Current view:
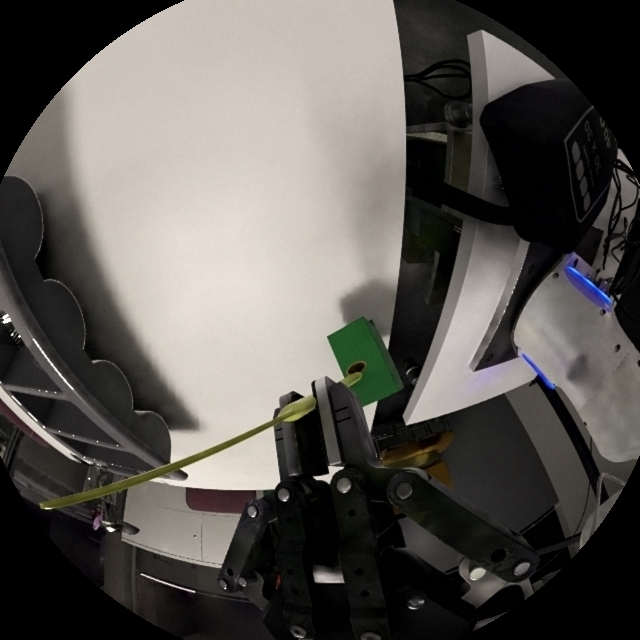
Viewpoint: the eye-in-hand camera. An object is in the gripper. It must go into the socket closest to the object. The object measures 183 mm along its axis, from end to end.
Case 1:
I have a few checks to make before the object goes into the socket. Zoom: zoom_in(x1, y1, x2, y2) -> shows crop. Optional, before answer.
zoom_in(300, 320, 400, 420)
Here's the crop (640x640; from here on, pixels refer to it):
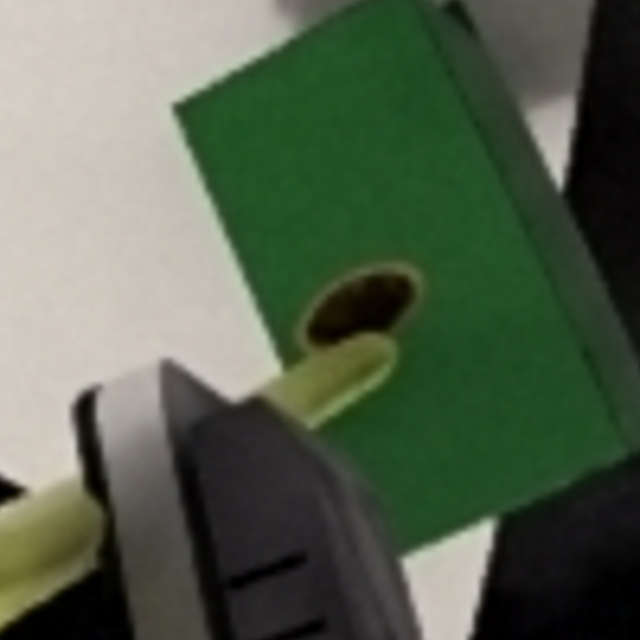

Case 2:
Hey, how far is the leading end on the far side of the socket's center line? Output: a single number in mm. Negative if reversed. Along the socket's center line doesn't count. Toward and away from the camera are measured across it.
-5.5

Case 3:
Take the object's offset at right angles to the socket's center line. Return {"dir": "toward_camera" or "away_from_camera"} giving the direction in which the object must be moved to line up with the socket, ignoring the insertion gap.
{"dir": "away_from_camera"}

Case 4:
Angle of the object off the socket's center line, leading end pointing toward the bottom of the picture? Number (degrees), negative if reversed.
-7.2

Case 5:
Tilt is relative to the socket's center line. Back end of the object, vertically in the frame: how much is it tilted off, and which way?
7.2°, down

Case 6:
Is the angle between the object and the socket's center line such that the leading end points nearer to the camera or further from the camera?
Further

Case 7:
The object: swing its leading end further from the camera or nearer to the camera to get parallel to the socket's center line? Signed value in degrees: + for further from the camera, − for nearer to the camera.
-3.4
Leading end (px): [357, 364]
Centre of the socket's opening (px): [359, 311]
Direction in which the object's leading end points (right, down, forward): [0.37, 0.09, 0.92]
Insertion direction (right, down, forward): [0.42, 0.21, 0.88]
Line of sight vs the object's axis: 15.4°

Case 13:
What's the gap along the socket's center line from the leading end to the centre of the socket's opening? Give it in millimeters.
Hard to tell from this far: roughly 5 to 27 mm. A closer look would settle it.
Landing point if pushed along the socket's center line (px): [397, 362]
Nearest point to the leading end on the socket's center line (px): [316, 307]
